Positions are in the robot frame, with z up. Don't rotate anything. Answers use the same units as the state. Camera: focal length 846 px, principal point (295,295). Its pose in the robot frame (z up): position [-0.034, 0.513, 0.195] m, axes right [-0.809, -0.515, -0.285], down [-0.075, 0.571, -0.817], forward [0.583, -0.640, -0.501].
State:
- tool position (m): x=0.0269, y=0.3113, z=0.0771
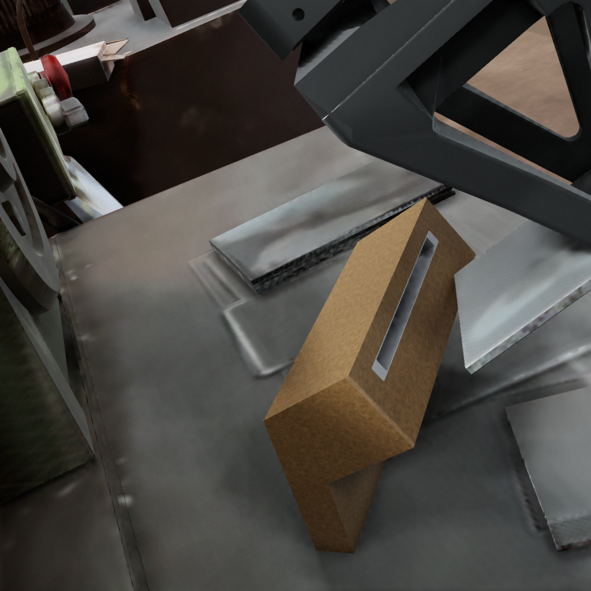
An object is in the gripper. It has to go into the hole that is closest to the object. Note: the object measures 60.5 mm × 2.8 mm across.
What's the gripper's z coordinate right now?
0.0771

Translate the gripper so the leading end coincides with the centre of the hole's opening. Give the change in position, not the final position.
x=0.0149, y=0.0014, z=0.0070
